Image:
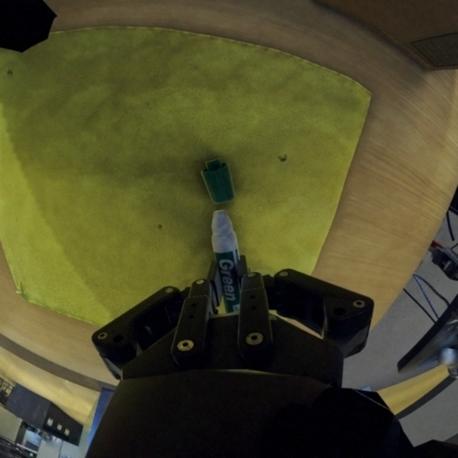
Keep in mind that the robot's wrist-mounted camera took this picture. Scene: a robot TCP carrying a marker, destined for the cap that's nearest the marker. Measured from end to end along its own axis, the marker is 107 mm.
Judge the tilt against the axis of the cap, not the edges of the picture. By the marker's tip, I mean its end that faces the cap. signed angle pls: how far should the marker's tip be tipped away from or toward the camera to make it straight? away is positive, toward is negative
-16°
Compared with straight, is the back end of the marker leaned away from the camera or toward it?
Toward the camera
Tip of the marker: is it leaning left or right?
Right.
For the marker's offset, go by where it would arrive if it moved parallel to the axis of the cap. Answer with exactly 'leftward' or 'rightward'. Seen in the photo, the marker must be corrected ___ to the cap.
rightward
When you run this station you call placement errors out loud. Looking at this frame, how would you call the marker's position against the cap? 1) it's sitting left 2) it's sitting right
1
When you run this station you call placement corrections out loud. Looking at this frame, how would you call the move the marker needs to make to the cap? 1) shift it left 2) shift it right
2
